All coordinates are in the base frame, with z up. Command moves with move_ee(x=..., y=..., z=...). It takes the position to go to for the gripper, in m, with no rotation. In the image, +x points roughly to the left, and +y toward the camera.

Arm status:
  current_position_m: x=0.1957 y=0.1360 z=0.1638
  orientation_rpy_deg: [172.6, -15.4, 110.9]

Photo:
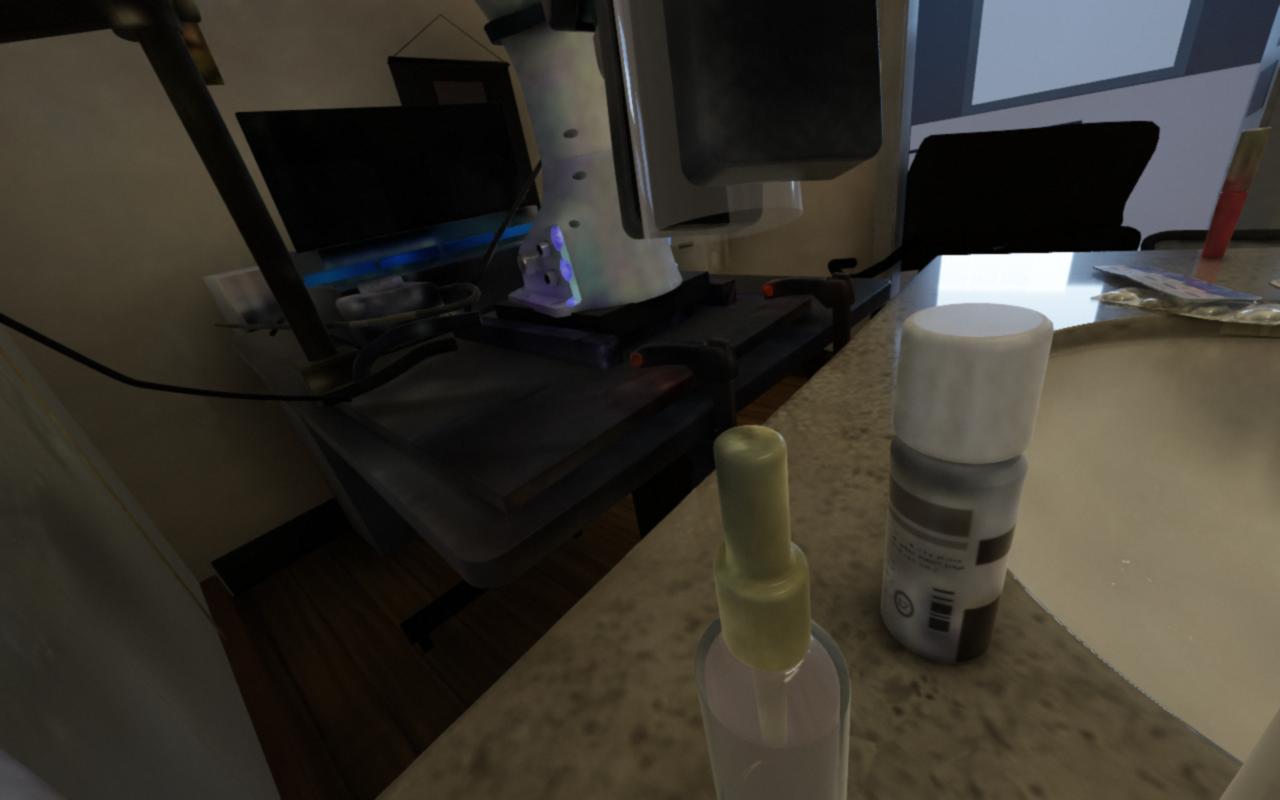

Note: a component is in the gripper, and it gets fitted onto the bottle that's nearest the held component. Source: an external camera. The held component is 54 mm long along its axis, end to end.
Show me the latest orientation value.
[172.6, -15.4, 110.9]
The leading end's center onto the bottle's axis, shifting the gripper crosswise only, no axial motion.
move_ee(x=0.1941, y=0.1353, z=0.1638)
